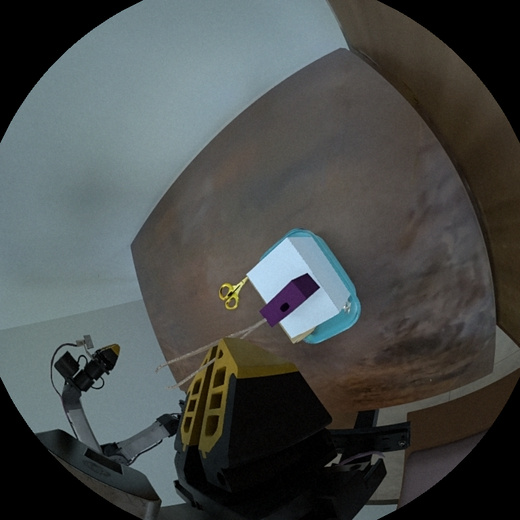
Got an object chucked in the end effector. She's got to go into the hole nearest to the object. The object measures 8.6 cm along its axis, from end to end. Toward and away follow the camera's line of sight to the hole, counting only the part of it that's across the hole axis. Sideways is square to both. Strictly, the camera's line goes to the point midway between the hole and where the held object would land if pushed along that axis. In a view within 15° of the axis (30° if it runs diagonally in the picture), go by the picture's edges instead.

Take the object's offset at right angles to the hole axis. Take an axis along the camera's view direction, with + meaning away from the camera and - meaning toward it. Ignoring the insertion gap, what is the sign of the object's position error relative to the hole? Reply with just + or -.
+

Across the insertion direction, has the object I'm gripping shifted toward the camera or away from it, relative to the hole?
It has shifted away from the camera.
